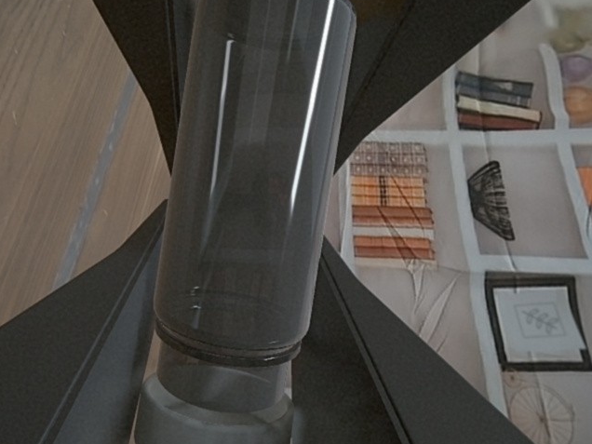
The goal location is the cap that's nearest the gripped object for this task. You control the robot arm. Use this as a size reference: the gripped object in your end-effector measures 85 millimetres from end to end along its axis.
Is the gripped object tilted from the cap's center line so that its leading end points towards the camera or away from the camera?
away
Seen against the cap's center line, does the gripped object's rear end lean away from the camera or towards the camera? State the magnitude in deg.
towards, 8 degrees
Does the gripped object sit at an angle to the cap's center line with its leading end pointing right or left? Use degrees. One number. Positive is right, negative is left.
0
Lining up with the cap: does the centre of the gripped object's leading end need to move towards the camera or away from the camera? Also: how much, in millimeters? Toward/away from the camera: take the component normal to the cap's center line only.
0 mm
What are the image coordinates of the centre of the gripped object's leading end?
(221, 374)
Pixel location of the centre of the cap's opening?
(218, 390)
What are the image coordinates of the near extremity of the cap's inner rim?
(214, 422)
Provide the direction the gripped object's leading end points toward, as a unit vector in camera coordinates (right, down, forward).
[-0.15, 0.99, 0.03]
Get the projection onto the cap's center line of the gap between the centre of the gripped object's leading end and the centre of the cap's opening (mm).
4 mm
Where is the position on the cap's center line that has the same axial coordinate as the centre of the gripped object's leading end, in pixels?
(221, 374)
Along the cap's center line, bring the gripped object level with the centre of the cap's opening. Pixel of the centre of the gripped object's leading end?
(219, 390)
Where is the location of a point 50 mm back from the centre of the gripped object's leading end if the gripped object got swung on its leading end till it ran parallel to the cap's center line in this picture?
(250, 167)
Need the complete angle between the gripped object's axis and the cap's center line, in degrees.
8 degrees
